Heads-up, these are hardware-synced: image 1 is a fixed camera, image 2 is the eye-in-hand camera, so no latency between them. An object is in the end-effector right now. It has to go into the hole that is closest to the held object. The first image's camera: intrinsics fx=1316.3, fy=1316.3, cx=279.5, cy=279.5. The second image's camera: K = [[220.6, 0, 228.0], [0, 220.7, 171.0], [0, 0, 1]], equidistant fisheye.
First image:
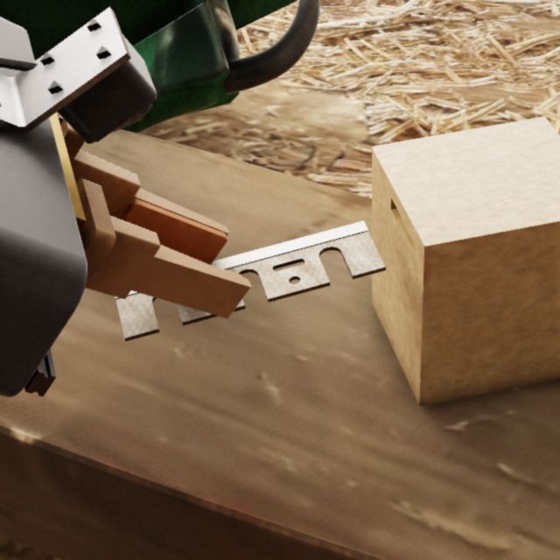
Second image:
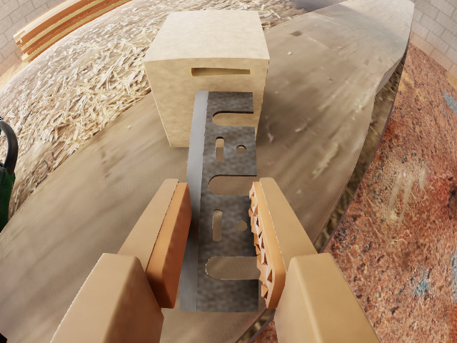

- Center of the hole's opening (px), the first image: [403, 226]
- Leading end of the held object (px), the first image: [374, 245]
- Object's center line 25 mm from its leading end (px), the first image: [299, 265]
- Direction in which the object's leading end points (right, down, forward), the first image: [0.96, -0.26, 0.09]
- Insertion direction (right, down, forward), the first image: [0.97, -0.18, 0.15]
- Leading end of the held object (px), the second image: [223, 92]
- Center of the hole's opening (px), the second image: [220, 71]
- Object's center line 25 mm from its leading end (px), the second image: [222, 141]
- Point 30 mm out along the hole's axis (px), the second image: [217, 120]
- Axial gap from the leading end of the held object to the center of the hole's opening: 10 mm
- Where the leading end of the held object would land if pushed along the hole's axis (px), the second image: [224, 78]
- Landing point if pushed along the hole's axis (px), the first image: [404, 240]

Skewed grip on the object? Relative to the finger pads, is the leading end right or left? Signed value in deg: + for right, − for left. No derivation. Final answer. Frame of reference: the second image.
2

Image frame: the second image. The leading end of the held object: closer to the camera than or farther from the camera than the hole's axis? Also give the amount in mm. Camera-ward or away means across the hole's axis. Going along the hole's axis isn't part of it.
4 mm farther

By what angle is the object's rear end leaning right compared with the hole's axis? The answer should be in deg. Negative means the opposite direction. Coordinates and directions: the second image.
0

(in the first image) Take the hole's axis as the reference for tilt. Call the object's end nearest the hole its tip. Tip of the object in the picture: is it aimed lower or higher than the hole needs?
higher

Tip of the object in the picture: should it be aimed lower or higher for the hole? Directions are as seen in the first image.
lower
